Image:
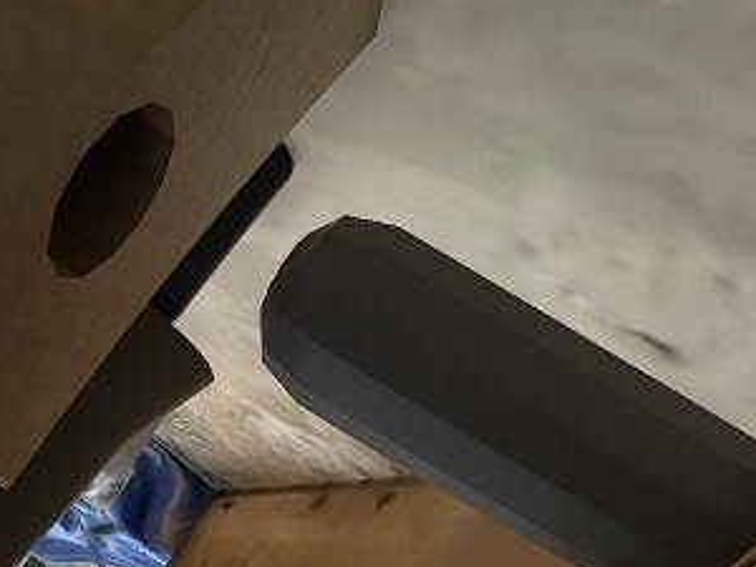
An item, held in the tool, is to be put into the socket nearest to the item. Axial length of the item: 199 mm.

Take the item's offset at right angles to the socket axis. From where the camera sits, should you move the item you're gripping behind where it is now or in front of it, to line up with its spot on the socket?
Behind

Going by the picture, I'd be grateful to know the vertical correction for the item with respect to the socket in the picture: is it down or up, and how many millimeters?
Down, 2.6 mm
